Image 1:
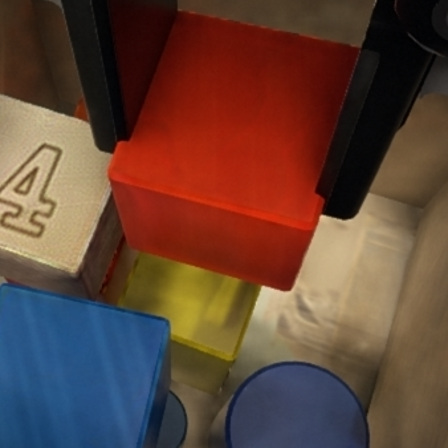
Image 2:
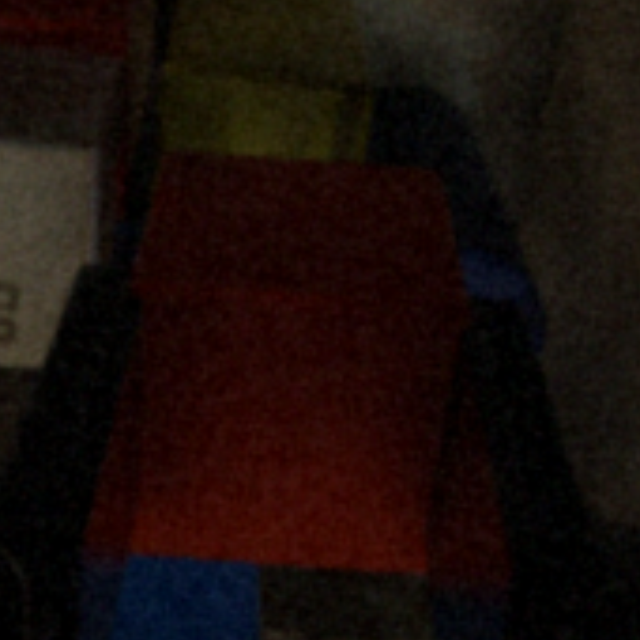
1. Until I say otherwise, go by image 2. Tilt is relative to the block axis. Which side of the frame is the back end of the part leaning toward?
Left

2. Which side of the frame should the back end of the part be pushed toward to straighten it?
Right

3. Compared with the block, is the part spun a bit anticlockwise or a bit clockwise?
anticlockwise

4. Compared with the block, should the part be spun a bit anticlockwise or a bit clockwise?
clockwise

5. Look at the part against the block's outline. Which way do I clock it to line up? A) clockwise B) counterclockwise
A

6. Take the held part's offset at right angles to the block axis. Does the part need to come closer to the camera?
No.

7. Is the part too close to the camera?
Yes.

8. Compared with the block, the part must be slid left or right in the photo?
Left

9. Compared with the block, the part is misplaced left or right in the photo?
Right

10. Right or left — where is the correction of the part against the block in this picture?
Left
